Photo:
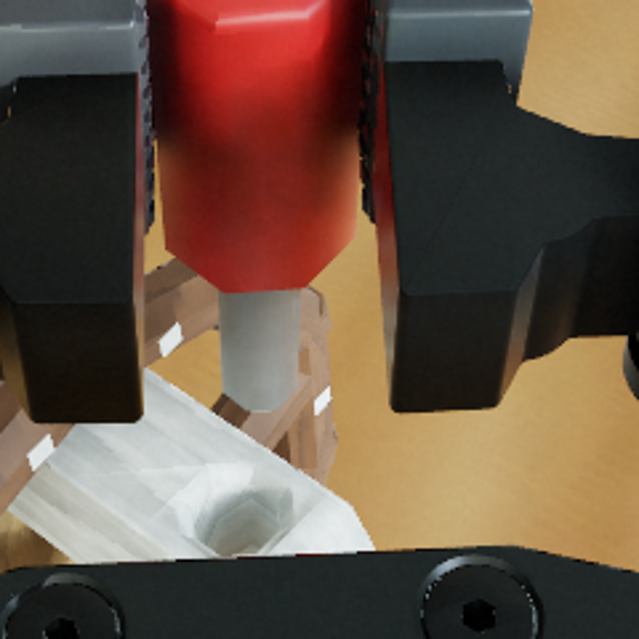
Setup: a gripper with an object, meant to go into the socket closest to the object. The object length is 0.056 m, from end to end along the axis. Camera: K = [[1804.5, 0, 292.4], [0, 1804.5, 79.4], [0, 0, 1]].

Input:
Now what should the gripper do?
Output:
Tilt the object's upper end 11.2° farther from the camera, pivoting on its bottom. Move the object 2.4 mm left and 4.9 mm closer to the camera. Then guide it straight in.
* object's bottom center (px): (259, 399)
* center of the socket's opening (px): (235, 510)
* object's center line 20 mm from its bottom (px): (258, 268)
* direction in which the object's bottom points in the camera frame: [-0.01, 0.61, 0.79]
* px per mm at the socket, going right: 12.2

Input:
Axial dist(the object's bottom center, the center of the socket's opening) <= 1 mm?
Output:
no
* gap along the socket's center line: 7.9 mm
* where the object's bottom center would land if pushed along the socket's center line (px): (262, 459)
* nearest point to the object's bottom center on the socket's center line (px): (231, 450)
